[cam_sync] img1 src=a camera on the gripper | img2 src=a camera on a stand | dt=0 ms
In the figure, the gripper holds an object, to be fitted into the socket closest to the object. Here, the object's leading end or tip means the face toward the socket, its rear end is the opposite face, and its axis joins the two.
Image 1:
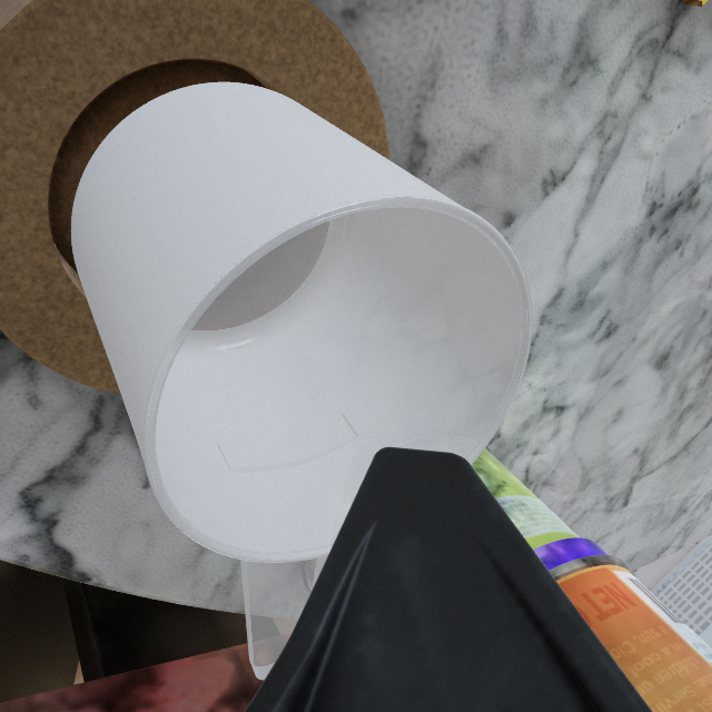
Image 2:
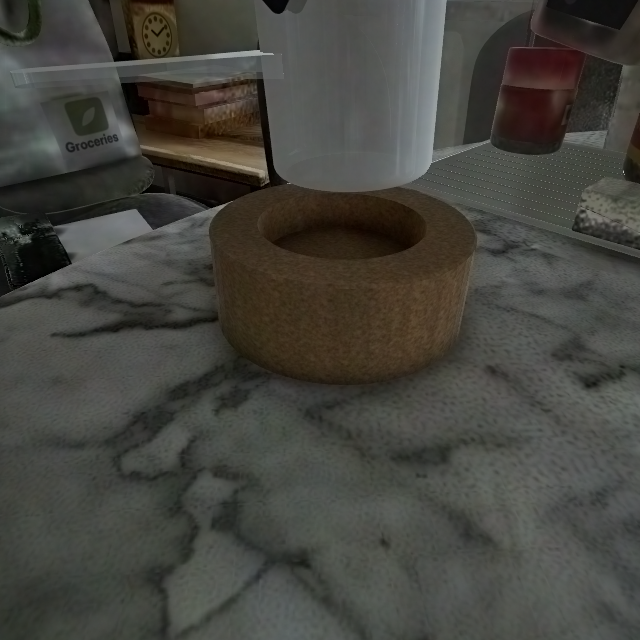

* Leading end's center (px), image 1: (220, 226)
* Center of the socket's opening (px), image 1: (203, 212)
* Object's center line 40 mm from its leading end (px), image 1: (328, 366)
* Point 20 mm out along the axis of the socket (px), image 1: (244, 256)
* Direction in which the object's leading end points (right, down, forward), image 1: [-0.45, -0.54, 0.71]
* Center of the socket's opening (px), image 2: (342, 221)
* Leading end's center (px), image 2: (352, 170)
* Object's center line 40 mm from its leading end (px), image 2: (351, 7)
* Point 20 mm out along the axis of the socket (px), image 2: (345, 153)
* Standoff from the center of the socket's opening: 14.7 mm
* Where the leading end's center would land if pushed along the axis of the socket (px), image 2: (349, 218)
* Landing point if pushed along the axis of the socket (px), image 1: (192, 197)
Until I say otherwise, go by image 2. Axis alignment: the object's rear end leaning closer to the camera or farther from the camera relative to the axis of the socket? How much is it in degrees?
Farther, 0.7°
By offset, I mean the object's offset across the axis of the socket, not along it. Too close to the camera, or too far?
Too far.
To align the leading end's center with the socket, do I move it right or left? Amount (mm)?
Left, 2.2 mm
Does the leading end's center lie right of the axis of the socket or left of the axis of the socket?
Right
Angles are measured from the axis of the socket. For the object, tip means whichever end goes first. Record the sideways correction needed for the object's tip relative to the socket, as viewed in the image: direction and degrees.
Left, 3.1°
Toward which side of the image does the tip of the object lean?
Right
